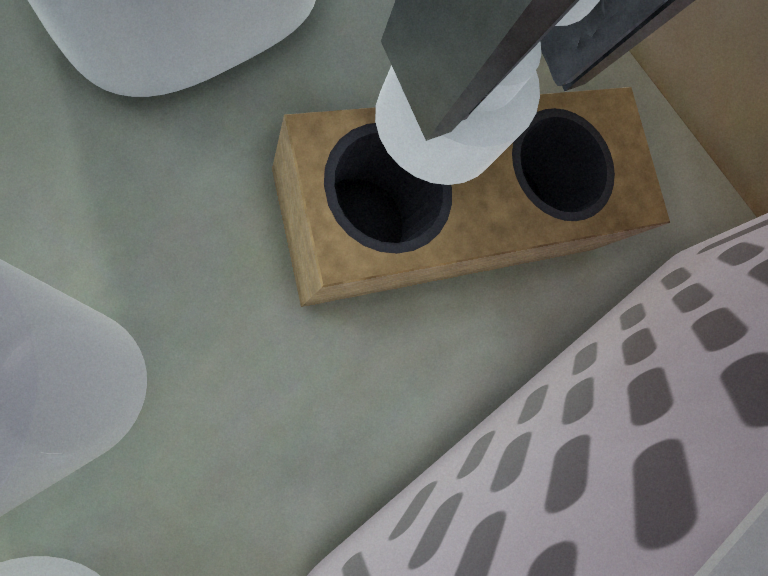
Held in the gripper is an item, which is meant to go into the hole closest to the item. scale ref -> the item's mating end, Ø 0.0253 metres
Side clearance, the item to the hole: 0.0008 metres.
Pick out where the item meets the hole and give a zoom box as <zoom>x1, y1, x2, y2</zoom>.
<zoom>230, 30, 550, 350</zoom>
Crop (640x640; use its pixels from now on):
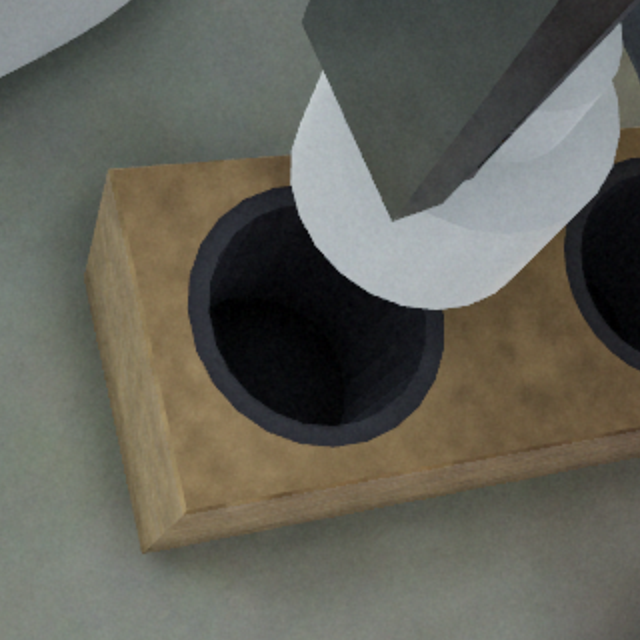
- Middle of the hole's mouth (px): (320, 313)
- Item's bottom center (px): (416, 189)
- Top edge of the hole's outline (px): (320, 205)
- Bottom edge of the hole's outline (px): (320, 425)
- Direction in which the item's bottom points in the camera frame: [-0.24, 0.25, 0.94]
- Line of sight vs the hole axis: 27°
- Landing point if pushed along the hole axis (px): (333, 289)
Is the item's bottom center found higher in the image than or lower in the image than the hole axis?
Higher
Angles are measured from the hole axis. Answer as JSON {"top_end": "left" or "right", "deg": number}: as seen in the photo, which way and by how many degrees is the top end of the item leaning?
{"top_end": "left", "deg": 3}
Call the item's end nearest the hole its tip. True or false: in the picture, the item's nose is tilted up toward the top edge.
False
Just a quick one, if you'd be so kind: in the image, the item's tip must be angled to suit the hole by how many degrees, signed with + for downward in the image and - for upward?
-5°
